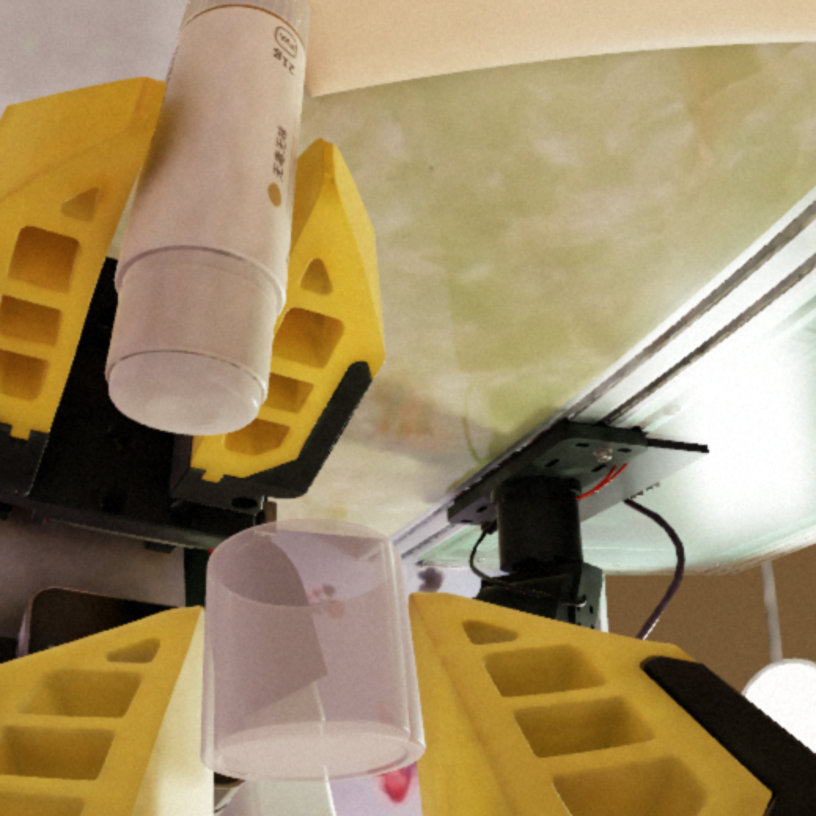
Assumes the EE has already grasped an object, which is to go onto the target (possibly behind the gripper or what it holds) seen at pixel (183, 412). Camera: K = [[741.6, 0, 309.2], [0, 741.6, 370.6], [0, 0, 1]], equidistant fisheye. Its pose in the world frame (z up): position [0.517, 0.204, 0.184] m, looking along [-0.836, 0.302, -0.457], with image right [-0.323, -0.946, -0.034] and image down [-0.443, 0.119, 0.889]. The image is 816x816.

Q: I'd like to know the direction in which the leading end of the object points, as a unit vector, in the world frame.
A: [-0.24, 0.16, -0.96]

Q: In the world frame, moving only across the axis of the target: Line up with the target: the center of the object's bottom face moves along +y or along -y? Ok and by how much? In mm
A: 14.0 mm +y

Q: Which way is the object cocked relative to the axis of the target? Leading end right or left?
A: left

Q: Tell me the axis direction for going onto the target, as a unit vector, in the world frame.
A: [0.00, 0.00, -1.00]

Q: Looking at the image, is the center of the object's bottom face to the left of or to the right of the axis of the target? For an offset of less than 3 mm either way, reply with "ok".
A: right

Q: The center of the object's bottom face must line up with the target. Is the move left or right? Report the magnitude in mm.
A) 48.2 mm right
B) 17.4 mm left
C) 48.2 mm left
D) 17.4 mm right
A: B

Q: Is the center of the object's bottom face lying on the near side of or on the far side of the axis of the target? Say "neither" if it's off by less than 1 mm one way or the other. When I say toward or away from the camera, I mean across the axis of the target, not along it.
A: far side

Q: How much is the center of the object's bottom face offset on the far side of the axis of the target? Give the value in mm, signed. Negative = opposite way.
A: 4.3

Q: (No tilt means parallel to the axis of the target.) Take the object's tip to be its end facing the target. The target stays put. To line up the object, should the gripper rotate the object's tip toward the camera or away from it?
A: Rotate the tip 17° toward the camera.

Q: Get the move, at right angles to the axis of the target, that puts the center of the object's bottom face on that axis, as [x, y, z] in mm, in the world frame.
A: [11.2, 14.0, 0.0]

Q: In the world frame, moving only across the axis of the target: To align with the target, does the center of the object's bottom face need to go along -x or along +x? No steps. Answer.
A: +x

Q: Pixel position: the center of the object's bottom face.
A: [304, 567]

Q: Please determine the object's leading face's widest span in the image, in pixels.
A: 194

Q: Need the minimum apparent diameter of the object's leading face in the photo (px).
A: 91

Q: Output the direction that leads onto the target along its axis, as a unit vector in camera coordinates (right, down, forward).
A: [0.03, -0.89, 0.46]

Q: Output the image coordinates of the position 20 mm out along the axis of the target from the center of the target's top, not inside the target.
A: [168, 558]

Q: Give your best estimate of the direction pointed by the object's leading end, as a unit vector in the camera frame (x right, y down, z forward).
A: [-0.04, -0.73, 0.69]

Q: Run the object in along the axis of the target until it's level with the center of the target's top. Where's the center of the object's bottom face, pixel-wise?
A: [309, 434]

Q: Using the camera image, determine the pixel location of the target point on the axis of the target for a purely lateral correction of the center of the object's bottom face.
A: [169, 550]
